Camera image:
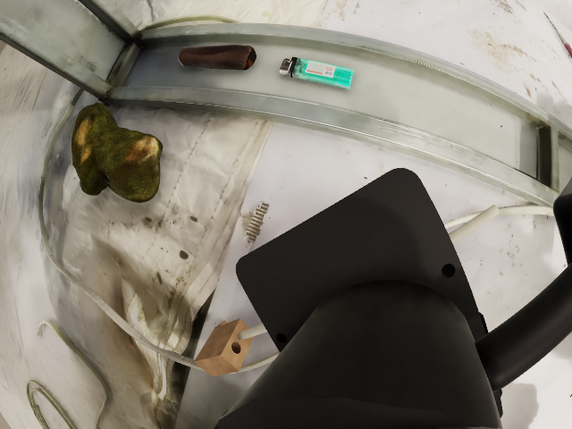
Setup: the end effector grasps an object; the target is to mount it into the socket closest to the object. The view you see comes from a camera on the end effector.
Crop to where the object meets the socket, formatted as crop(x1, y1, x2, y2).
crop(200, 280, 300, 380)
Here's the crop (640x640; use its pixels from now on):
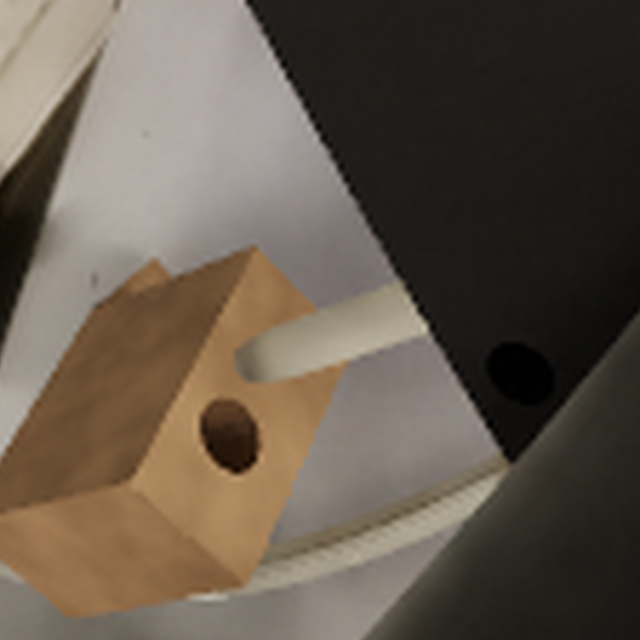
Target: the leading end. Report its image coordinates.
[241, 366]
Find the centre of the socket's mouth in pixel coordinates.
[230, 435]
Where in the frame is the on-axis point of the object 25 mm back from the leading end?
[388, 316]
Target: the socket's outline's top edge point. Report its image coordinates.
[216, 397]
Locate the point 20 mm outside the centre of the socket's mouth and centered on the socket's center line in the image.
[339, 401]
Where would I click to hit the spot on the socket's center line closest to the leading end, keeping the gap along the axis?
[235, 434]
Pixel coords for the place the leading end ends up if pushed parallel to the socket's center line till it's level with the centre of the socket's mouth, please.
[236, 368]
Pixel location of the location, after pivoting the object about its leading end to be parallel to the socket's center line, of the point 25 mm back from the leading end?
[377, 318]
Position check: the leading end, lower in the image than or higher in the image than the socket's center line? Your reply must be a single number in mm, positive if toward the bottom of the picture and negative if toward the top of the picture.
-8
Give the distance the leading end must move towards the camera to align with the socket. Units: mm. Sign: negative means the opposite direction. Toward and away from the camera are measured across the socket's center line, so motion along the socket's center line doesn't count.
5
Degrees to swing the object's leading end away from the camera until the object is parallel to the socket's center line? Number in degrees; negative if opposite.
5
